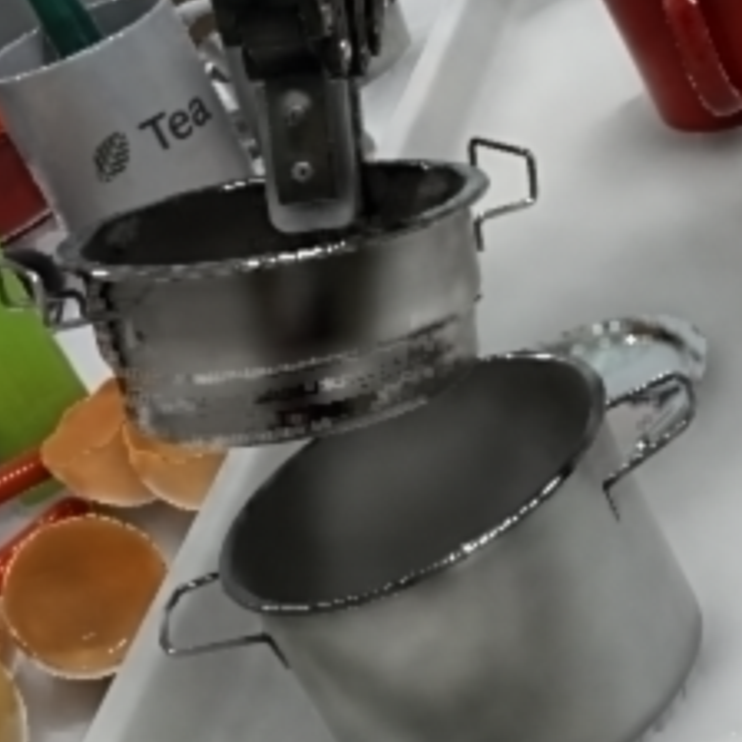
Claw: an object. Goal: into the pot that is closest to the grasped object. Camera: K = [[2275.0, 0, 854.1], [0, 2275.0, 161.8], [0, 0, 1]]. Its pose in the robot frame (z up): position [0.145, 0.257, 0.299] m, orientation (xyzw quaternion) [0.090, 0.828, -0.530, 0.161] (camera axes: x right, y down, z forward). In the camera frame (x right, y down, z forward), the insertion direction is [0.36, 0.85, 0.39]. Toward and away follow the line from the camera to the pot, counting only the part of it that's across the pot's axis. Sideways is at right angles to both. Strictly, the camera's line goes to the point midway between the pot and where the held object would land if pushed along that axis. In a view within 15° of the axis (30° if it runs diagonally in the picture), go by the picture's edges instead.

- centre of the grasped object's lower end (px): (308, 392)
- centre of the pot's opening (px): (411, 472)
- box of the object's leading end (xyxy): [134, 339, 476, 452]
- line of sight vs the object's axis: 74°
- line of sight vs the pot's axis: 65°
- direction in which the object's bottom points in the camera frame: [0.12, 0.97, 0.21]
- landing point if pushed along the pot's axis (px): (339, 448)
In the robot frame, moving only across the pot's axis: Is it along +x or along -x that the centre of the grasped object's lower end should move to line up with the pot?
-x
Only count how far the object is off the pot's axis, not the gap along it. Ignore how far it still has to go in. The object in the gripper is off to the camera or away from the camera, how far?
Away from the camera, 32 mm.
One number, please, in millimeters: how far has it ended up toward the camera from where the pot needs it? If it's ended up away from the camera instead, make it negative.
-32 mm
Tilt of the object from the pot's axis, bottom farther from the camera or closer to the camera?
closer
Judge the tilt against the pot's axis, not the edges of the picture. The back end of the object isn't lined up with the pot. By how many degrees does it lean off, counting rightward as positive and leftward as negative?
+17°
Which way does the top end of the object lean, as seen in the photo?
Right
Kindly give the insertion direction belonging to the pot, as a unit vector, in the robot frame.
[0.00, 0.00, -1.00]
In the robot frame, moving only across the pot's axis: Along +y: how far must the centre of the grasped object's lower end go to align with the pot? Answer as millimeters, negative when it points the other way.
24
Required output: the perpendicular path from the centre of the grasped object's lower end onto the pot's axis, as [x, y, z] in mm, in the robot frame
[-24.4, 23.5, 0.0]
